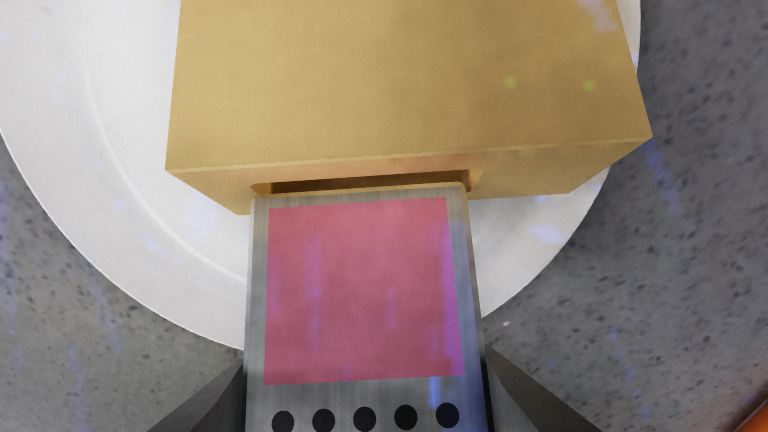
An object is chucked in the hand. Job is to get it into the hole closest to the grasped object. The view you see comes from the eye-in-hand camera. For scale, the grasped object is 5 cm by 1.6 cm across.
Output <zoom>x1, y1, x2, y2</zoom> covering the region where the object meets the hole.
<zoom>150, 32, 550, 432</zoom>
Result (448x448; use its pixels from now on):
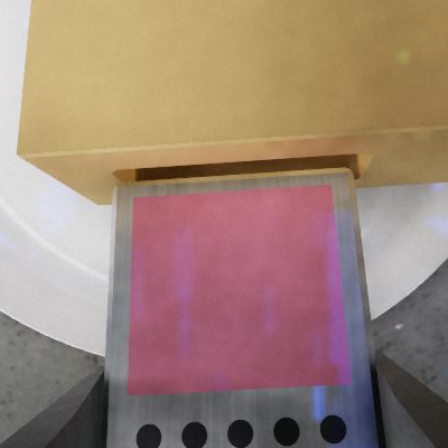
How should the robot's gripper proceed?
Shift the object 2.2 mm right and 4.7 mm towards the camera. Then push it straight in.
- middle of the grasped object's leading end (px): (235, 184)
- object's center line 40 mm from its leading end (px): (242, 377)
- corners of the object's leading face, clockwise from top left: (110, 180), (353, 164), (342, 188), (136, 201)
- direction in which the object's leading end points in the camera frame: [-0.05, -0.96, 0.26]
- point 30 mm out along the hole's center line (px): (252, 323)
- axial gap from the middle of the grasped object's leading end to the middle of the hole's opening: 0.3 mm
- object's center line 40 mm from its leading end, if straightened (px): (244, 377)
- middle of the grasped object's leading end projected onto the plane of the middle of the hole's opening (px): (235, 183)
